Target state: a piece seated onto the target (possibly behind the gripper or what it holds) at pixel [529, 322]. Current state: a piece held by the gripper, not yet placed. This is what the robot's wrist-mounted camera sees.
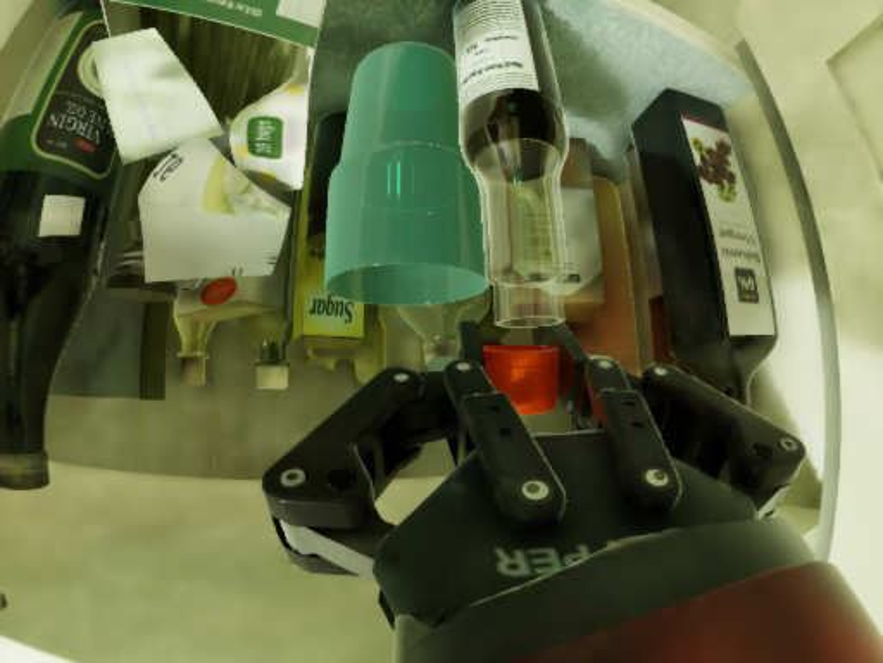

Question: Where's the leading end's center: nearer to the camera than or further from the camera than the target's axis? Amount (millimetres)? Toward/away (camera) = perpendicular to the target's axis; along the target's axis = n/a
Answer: Can't tell exactly from this view: somewhere between 2.0 mm nearer and 15.0 mm further. A closer look or another angle would help.
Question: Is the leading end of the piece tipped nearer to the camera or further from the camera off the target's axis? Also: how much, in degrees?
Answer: 10° nearer
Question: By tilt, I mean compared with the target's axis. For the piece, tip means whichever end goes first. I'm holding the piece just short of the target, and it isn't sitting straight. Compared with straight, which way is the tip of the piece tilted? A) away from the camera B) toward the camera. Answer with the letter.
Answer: B
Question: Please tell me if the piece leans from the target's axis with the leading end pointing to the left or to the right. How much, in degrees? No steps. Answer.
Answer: 3° right
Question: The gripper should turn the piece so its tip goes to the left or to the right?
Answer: So the tip goes to the left.
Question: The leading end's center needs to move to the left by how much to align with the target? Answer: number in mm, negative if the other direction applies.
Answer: -5.3
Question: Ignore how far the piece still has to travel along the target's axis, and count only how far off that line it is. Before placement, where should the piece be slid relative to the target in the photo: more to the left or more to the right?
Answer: It should be slid more to the right.
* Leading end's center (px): (516, 347)
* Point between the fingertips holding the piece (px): (510, 343)
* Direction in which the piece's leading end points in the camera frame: [0.00, -1.00, -0.04]
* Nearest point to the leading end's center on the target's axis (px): (530, 345)
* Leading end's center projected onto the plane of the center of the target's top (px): (515, 325)
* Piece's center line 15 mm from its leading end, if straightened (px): (518, 387)
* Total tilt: 10°
